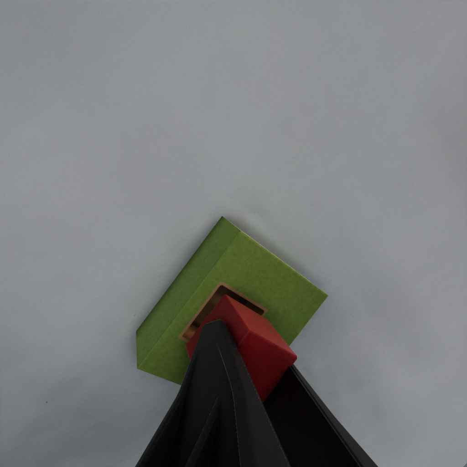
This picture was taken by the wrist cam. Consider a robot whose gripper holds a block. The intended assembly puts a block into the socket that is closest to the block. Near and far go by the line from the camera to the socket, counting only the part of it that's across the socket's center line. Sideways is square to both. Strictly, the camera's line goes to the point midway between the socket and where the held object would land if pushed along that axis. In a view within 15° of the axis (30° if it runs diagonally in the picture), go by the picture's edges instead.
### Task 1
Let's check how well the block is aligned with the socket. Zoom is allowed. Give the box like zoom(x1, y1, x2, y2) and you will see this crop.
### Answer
zoom(130, 240, 300, 410)
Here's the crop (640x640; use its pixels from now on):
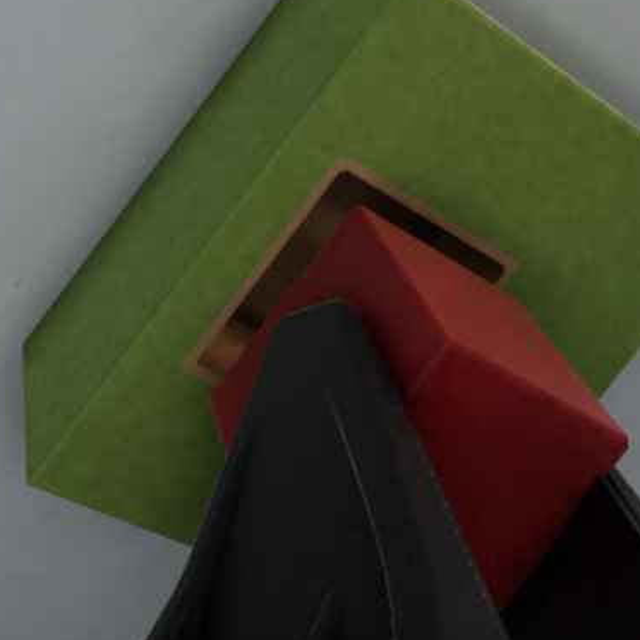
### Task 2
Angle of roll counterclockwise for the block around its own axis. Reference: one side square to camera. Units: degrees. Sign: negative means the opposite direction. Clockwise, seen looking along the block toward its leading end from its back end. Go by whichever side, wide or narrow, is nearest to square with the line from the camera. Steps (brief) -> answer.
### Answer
Across its leading end, its midline runs from (296, 437) to (439, 250)
Square to the camera, that would run from (261, 407) to (470, 284)
So it's rolled about 28° counterclockwise
So: 28
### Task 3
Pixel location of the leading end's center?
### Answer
(367, 344)
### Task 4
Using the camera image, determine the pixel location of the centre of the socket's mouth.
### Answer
(357, 313)
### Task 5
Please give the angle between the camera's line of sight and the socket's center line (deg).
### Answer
38°
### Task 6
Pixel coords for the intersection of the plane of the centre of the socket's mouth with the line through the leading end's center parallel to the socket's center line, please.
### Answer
(353, 315)
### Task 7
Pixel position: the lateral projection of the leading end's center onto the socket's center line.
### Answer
(372, 342)
